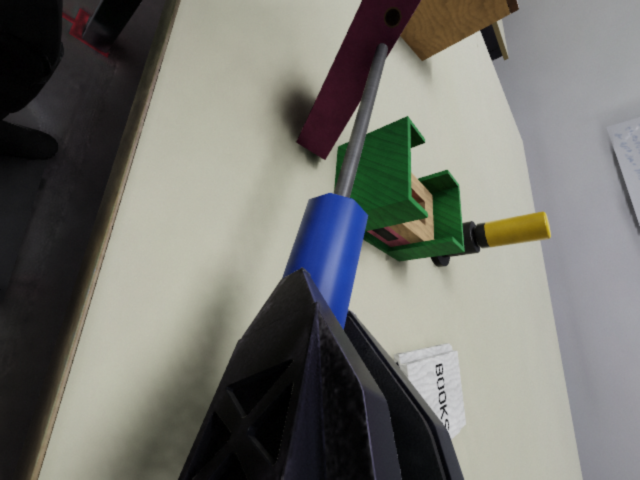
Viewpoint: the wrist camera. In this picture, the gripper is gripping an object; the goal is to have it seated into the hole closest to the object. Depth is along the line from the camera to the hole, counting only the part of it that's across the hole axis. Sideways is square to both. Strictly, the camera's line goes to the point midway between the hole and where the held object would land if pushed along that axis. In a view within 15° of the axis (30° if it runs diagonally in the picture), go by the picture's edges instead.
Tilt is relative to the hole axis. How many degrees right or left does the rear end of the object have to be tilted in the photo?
8° left.
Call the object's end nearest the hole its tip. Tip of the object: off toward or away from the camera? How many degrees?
Toward, 6°
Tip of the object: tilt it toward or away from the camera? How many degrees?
Away, 6°
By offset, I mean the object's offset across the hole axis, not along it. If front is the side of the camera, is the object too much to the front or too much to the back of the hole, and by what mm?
Too much to the back, 9.0 mm.
